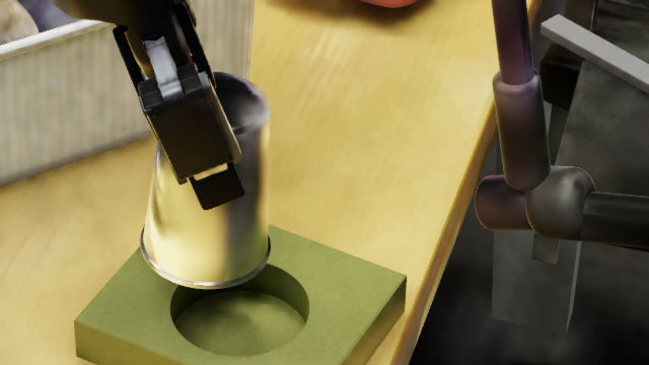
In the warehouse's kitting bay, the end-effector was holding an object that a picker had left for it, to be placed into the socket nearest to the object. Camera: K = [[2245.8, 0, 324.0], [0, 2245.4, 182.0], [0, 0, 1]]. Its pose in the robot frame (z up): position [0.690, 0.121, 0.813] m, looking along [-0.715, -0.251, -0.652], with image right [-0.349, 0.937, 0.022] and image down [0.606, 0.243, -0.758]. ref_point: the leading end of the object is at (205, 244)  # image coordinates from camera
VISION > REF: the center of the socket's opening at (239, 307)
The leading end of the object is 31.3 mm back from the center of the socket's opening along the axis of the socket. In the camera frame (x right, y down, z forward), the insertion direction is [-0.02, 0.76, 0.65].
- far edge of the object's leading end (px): (205, 202)
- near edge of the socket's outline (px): (240, 356)
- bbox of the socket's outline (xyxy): [170, 259, 309, 356]
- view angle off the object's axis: 48 deg
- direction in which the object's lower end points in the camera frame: [-0.10, 0.76, 0.64]
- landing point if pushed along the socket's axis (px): (206, 290)
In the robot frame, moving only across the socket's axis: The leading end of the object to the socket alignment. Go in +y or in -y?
+y
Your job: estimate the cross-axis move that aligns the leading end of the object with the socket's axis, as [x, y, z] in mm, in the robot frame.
[4.9, 20.4, 0.0]
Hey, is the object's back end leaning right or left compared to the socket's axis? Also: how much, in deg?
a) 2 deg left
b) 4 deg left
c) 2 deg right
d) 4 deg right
d
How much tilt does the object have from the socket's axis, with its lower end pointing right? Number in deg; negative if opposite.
-4
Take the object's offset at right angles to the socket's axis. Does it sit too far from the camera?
Yes.
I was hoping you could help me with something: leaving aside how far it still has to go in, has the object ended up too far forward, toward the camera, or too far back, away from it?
back
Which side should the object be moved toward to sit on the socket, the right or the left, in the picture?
right
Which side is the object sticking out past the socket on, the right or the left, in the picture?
left
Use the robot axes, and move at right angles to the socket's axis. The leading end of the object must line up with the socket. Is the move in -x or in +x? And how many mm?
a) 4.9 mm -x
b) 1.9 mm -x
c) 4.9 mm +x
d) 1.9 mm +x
c
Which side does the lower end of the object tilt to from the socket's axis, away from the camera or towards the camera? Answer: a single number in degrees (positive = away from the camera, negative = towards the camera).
-1
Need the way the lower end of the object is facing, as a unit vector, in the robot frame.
[0.04, -0.06, -1.00]
